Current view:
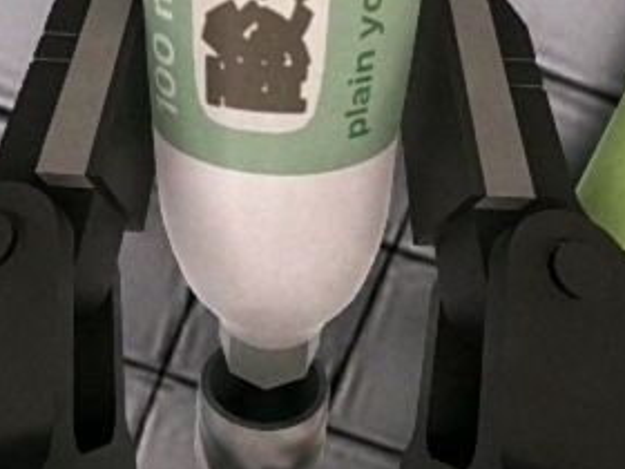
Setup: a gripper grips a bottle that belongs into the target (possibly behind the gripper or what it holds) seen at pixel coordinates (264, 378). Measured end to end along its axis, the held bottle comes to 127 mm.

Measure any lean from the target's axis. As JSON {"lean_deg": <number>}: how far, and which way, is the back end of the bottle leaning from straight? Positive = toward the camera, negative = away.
{"lean_deg": 17}
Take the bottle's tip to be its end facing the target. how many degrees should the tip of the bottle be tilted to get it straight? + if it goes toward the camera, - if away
+17°
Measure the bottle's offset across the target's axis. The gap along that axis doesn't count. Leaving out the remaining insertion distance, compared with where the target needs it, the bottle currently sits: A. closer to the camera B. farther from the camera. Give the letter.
B
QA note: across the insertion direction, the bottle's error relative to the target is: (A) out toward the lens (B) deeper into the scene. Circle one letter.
B
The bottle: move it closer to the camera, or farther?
Closer
